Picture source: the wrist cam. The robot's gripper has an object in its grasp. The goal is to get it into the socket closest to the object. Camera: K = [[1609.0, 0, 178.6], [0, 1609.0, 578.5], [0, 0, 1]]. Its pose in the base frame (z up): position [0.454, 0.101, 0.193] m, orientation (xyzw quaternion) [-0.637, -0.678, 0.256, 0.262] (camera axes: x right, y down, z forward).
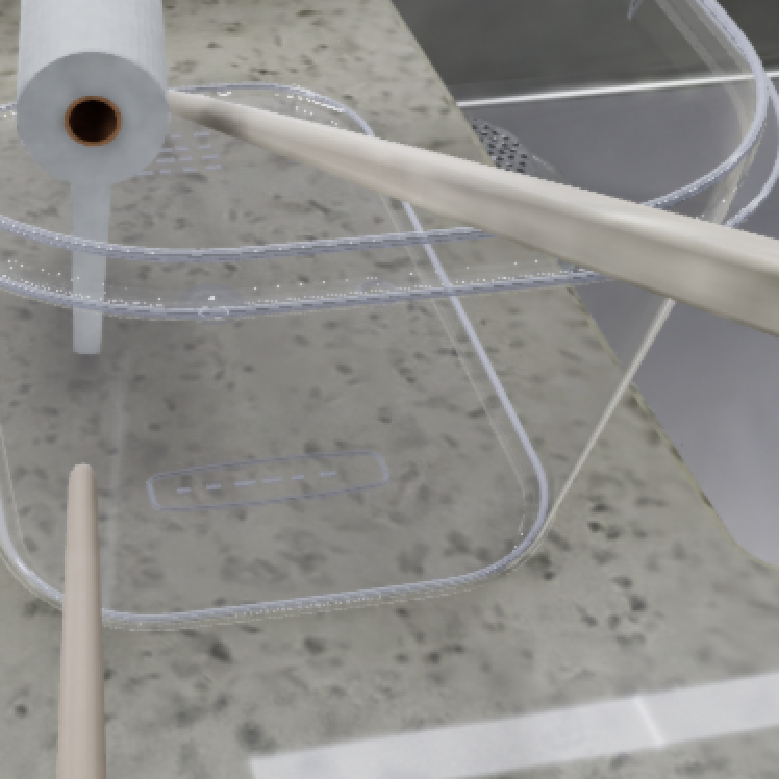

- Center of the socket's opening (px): (92, 121)
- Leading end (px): (82, 468)
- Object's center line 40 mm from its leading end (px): (81, 717)
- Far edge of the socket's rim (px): (92, 142)
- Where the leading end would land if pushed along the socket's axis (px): (82, 108)
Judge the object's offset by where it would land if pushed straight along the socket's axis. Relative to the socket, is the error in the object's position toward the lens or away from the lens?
Toward the lens
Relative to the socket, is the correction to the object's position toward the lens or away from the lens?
Away from the lens
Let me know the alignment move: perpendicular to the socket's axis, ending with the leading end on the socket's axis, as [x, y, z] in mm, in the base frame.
[-0.1, 1.6, -2.3]
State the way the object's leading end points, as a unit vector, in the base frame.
[-1.00, -0.09, -0.01]
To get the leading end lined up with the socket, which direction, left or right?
Right
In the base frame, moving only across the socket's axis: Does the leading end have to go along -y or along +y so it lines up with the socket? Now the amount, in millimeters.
+y, 1.6 mm
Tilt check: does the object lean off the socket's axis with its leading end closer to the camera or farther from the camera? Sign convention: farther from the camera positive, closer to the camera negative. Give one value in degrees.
0.8
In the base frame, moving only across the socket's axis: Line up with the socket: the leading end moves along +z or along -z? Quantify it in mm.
-z, 2.3 mm
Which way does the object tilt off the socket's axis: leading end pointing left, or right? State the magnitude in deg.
Right, 0.1°
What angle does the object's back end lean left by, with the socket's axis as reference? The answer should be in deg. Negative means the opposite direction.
0.1
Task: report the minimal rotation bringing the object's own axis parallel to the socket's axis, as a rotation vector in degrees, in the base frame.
[0, 1, 0]
